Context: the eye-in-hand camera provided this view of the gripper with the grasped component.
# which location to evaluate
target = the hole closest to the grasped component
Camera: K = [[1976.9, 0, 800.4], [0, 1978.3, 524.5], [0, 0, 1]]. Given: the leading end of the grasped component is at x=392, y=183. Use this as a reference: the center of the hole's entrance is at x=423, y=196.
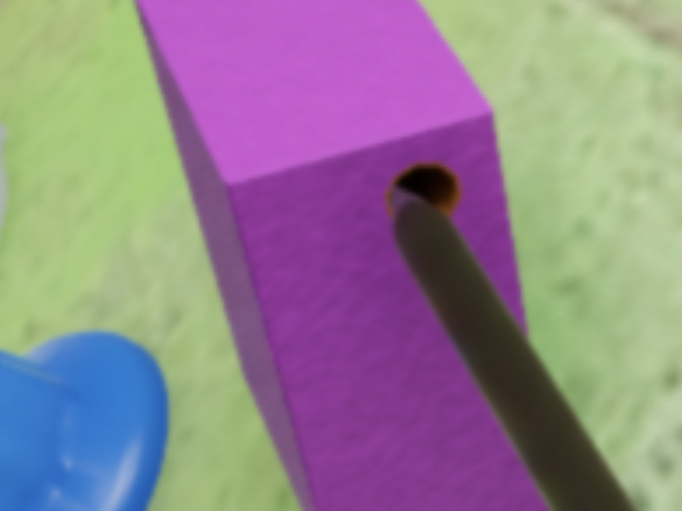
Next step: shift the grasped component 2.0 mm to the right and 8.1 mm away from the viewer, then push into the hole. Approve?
Yes. It's already straight, so go ahead.

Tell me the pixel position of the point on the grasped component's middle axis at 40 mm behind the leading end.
x=532, y=412

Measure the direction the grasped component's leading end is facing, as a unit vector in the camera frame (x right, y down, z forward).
[-0.44, -0.60, 0.67]

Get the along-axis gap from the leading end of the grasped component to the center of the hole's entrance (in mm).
7.0 mm

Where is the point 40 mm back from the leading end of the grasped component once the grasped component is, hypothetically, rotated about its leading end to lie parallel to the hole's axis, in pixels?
x=531, y=419

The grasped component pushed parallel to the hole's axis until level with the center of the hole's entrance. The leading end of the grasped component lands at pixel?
x=371, y=148

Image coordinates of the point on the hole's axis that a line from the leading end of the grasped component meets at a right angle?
x=444, y=230
